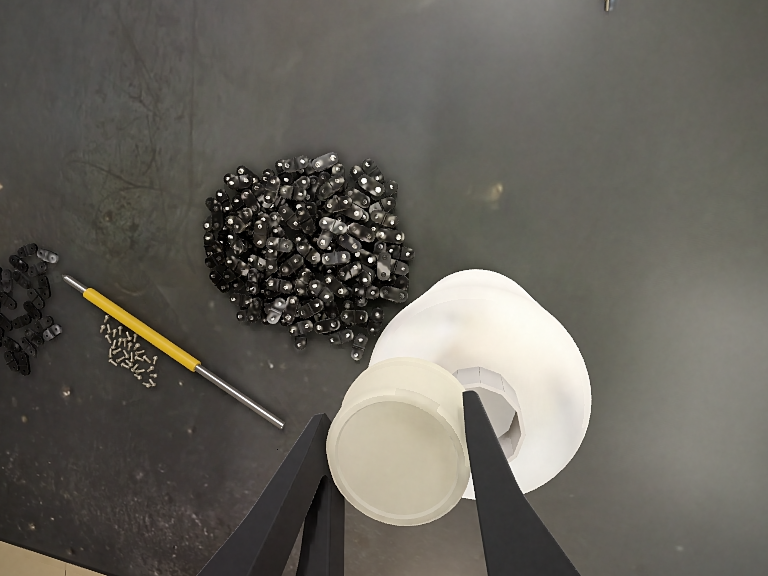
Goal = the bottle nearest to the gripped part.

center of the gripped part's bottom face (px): [408, 419]
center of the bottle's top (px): [476, 428]
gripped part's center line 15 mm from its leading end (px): [401, 442]
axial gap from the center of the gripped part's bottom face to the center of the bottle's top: 20.9 mm
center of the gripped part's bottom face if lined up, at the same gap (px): [477, 456]
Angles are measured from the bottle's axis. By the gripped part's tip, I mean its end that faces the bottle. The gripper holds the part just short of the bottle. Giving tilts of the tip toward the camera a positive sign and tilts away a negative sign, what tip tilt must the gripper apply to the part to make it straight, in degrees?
-2°
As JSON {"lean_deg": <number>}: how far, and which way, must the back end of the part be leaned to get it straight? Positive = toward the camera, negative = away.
{"lean_deg": 2}
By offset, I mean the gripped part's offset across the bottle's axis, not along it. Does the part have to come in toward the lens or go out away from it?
out
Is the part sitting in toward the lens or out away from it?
in
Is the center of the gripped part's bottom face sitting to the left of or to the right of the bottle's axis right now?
left
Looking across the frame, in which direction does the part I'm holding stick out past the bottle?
To the left.
